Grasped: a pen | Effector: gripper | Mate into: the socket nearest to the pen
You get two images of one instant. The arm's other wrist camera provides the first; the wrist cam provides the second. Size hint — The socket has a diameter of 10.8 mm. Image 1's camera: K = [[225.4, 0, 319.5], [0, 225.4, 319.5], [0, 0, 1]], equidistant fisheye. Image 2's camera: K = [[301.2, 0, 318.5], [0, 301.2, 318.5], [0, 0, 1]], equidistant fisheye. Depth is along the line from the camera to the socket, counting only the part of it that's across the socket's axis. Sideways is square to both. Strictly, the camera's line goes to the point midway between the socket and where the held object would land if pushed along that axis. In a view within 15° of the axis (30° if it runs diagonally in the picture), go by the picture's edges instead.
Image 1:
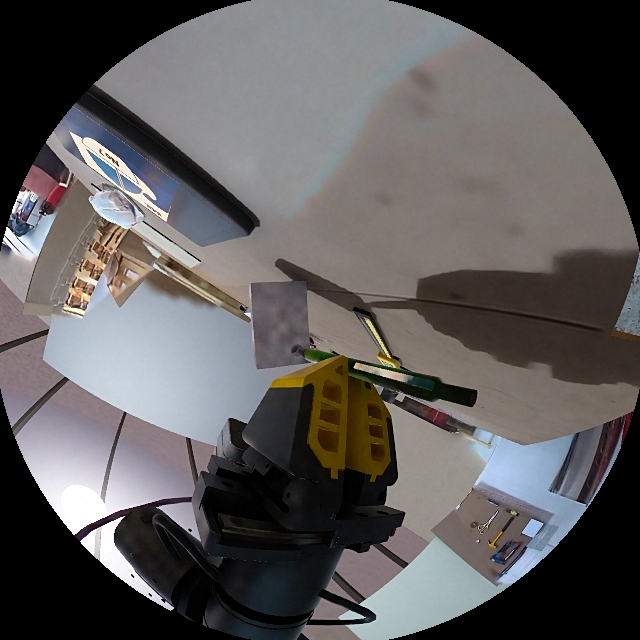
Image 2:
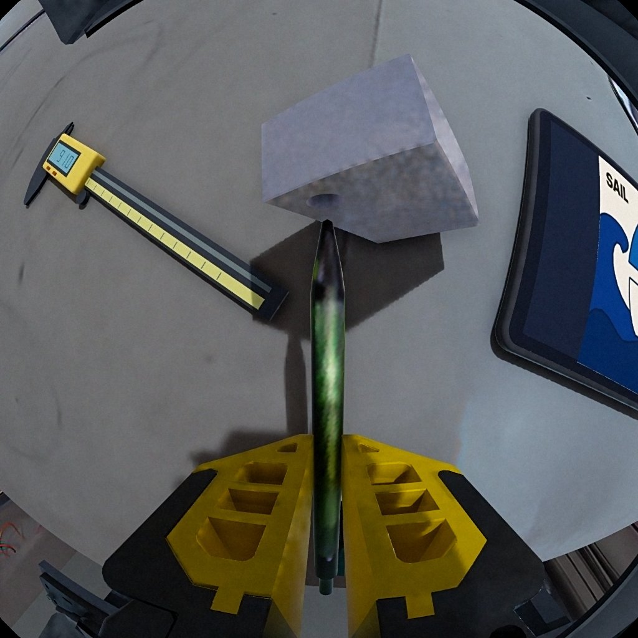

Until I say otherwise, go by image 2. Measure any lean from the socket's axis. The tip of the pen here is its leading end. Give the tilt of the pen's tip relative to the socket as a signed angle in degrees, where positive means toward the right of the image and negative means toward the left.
+4.2°
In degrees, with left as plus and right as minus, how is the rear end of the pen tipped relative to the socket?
+4.2°
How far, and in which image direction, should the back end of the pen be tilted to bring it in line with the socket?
4.2° to the right
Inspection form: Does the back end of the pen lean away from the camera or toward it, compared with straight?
The back end leans 4.9° away from the camera.
